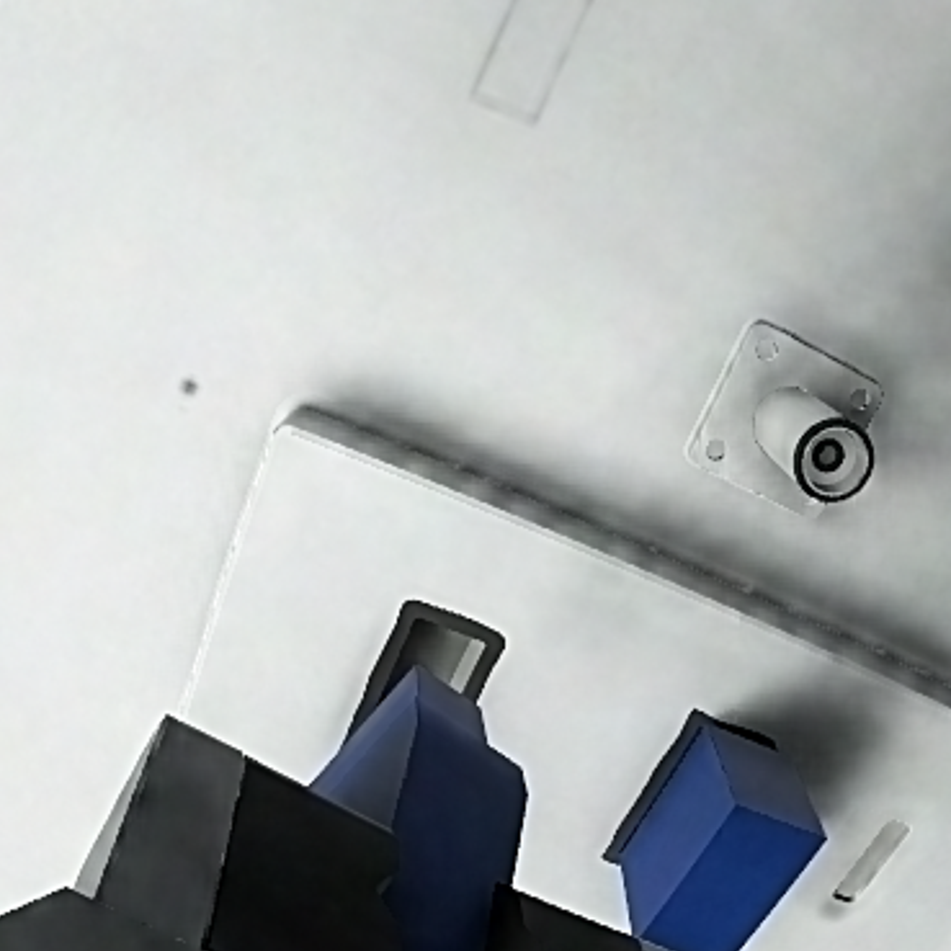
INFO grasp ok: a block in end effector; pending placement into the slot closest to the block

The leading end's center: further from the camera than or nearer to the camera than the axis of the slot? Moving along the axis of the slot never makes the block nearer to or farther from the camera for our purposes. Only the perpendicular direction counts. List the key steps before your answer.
Leading end at (376, 766), slot at (417, 704)
Gap along the axis ≈ 28.9 mm
Pushed straight in, it lands at (405, 616)
Its miss has a component of 84.3 px nearer to the camera
Scale that way ≈ 8.01 px/mm
Offset = 84.3 / 8.01 = 10.5 mm
=> Nearer

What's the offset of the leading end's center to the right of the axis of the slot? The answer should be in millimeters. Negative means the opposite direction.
-2.8

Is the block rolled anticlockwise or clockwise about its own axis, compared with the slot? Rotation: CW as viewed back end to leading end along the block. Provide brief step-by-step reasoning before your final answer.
Across its leading end, its midline runs from (343, 745) to (408, 787)
Matched to the slot, that would run from (338, 754) to (414, 778)
So it's rolled about 17° clockwise
=> Clockwise

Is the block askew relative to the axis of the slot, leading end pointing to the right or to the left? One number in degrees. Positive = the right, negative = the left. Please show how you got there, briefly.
Leading end at (376, 766)
10 mm back along its center line: (376, 841)
If it were straight, that would be at (362, 842)
The difference has a component of 14.1 px to the right
At about 13.85 px/mm, that's 14.1 / 13.85 = 1.0 mm
Its back end leans asin(1.0 / 10) = 6° that way, so its leading end points to the left
=> -6

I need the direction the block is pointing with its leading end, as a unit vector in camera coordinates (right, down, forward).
[-0.06, -0.41, 0.91]
